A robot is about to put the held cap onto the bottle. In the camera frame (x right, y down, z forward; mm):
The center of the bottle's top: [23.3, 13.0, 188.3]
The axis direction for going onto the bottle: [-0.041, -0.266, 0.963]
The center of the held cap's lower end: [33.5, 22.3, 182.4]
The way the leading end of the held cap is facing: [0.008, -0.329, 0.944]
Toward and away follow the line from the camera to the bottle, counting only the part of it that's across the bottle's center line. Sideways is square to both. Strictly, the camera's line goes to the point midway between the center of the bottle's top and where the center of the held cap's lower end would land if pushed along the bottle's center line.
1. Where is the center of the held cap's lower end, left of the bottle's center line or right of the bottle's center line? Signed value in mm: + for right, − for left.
+5.2
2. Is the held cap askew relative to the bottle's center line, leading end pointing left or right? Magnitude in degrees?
Right, 4°
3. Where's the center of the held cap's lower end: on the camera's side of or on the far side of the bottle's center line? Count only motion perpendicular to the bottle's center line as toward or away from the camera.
Far side
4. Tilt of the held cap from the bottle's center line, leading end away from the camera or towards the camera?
Towards
